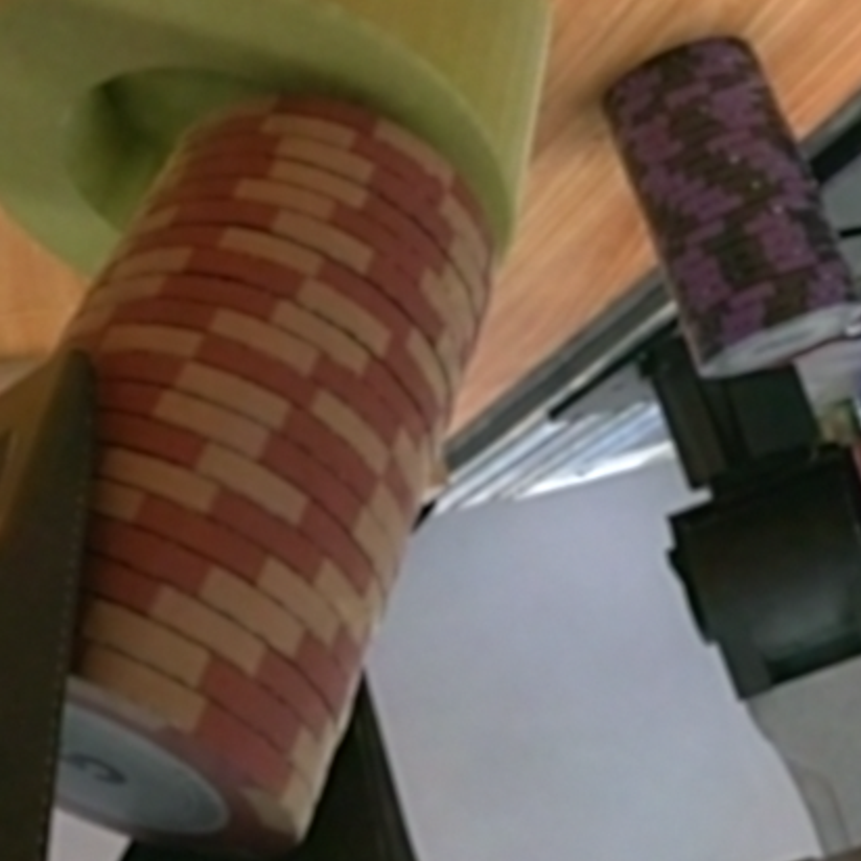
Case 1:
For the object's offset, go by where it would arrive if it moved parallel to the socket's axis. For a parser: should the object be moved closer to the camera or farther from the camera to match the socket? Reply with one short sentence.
It should be moved farther from the camera.
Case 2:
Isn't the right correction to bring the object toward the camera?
No
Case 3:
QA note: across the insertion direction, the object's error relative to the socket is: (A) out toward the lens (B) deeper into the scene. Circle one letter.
A
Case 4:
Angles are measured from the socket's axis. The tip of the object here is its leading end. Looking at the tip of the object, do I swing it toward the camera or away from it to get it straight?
Toward
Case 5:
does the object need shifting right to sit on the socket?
no
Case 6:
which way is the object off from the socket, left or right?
right
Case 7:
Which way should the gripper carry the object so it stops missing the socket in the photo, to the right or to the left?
It should carry it to the left.
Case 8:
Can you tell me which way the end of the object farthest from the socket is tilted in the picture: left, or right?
Left
